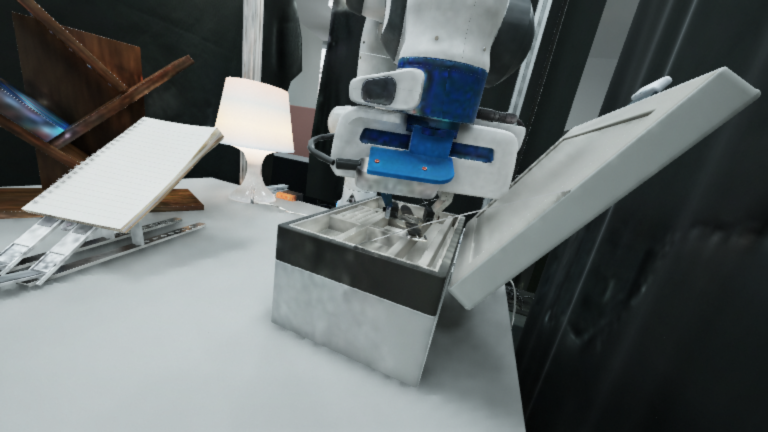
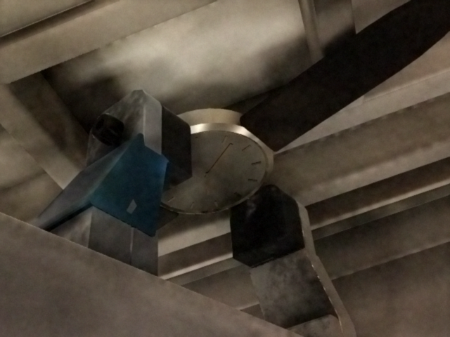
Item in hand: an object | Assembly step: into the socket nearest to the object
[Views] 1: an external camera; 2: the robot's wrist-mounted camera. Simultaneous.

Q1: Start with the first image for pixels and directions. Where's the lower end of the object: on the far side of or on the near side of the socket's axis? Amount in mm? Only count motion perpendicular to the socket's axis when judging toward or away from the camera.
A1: Near side, 6 mm
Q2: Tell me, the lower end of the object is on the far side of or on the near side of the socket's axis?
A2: Near side
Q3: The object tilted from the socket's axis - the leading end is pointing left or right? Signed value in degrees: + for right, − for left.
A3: +1
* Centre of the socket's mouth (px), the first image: [396, 222]
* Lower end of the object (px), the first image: [408, 224]
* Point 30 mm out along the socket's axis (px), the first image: [401, 200]
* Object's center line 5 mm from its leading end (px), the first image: [409, 220]
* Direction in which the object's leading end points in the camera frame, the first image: [-0.16, 0.95, 0.27]
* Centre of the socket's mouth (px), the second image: [188, 100]
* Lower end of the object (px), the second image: [203, 153]
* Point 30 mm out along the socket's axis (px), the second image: [209, 194]
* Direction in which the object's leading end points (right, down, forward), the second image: [-0.17, -0.74, 0.65]
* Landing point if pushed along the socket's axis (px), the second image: [201, 145]
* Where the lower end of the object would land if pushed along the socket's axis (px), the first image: [408, 226]
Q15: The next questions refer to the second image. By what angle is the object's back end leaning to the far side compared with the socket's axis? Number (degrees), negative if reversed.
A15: 0
